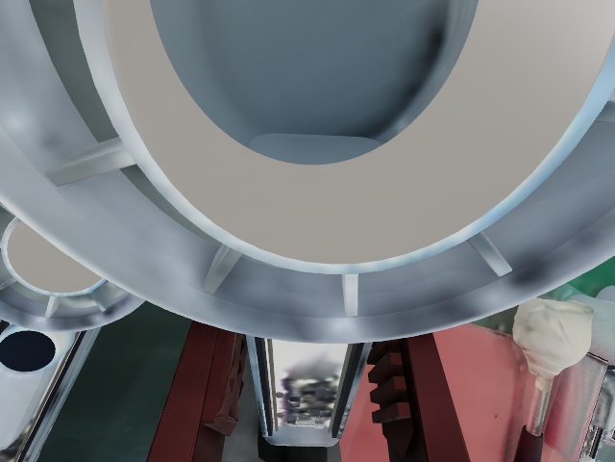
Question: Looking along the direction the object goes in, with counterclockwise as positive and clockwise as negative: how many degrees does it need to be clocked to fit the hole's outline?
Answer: 6°

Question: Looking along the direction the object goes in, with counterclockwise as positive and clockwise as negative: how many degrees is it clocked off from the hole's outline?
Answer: -6°

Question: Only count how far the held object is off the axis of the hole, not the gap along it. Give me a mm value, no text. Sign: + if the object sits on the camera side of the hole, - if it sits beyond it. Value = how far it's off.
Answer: -2.4

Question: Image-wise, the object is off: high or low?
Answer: High

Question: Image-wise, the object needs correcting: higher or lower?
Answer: Lower

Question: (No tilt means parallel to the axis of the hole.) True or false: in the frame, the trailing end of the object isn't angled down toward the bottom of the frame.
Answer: True

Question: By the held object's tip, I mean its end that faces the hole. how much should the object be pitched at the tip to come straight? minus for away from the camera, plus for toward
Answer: +23°

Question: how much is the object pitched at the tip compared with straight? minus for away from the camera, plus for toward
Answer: -23°
